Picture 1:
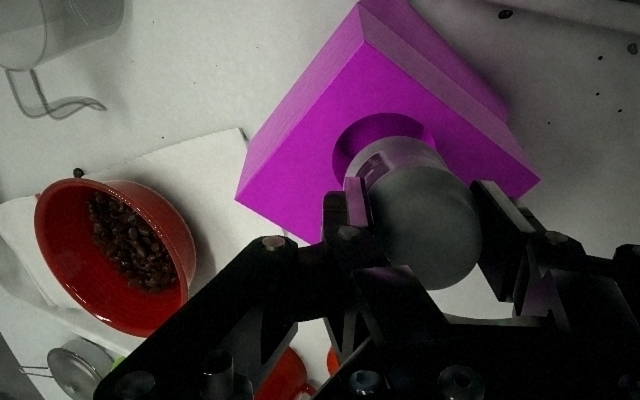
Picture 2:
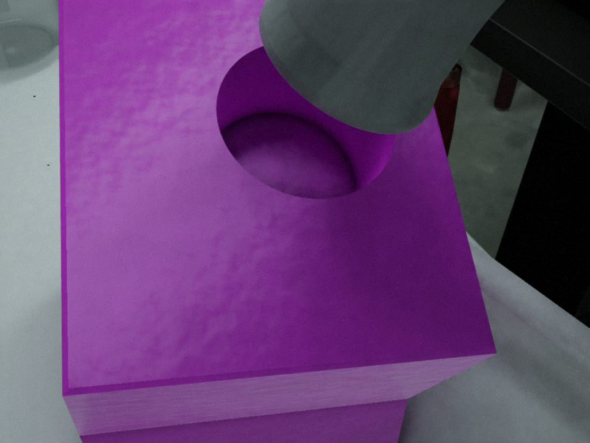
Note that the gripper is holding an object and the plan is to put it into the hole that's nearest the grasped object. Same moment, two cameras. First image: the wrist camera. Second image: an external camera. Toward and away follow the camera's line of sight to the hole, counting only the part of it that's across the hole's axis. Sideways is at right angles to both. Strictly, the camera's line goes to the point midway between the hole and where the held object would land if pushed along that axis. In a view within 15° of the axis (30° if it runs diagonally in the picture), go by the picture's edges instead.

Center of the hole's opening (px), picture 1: [383, 160]
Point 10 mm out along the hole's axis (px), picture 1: [386, 172]
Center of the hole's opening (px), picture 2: [308, 116]
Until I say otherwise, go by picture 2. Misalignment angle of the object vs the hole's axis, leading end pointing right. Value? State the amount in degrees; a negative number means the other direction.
-9
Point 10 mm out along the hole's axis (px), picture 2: [317, 93]
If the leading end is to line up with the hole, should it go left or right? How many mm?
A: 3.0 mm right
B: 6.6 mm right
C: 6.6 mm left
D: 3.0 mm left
D
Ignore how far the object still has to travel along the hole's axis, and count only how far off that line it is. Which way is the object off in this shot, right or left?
It's off to the right.
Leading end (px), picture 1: [396, 188]
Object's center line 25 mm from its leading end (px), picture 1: [406, 204]
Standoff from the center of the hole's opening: 24.9 mm
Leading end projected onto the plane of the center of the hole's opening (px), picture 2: [318, 121]
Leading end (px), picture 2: [345, 62]
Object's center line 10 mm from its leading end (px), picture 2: [368, 28]
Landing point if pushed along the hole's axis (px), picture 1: [390, 158]
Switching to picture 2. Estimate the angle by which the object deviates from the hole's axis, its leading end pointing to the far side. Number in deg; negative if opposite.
-18
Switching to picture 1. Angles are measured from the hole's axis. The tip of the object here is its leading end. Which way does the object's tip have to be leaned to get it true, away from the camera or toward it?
Toward
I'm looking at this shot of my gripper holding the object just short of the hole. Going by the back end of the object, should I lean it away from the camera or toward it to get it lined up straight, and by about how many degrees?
Away from the camera, 20°
